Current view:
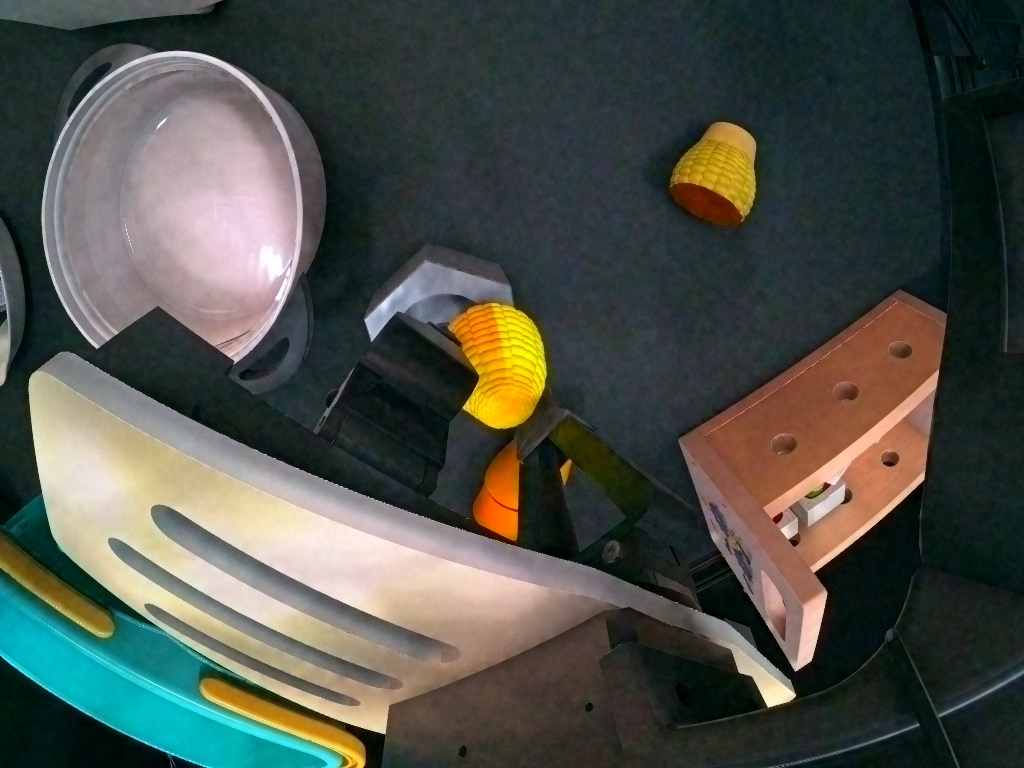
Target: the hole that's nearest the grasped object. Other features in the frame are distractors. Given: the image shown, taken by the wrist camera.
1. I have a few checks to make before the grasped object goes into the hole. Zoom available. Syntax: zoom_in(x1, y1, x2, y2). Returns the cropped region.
zoom_in(320, 120, 640, 440)
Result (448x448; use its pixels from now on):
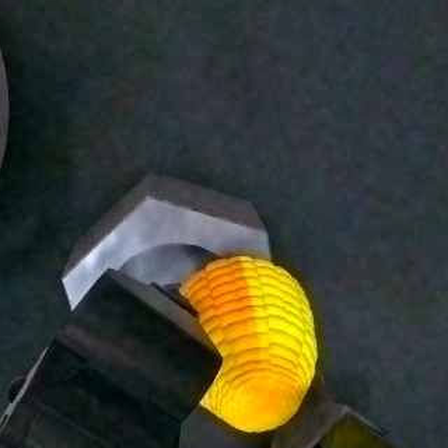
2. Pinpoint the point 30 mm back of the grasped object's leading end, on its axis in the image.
(256, 385)
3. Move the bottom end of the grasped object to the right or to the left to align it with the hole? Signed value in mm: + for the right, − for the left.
-16.5
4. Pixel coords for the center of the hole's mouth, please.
(176, 309)
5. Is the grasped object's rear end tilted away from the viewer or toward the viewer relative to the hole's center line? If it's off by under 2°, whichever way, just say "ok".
away
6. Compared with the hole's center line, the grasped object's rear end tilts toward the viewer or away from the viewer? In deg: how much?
away, 11°
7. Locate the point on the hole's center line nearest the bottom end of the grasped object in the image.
(176, 314)
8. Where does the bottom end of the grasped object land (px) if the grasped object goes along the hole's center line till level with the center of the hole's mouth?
(237, 307)
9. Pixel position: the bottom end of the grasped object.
(238, 312)
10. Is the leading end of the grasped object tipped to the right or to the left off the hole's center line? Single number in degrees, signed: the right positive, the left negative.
0
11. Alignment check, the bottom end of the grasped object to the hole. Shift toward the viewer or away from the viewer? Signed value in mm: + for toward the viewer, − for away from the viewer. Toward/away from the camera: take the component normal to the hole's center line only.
2.5
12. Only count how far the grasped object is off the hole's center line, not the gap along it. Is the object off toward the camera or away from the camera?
away from the camera
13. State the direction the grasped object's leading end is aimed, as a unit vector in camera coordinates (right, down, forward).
[-0.18, -0.63, 0.75]
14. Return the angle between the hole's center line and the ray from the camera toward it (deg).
23°
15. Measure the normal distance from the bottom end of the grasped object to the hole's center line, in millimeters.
16.7 mm
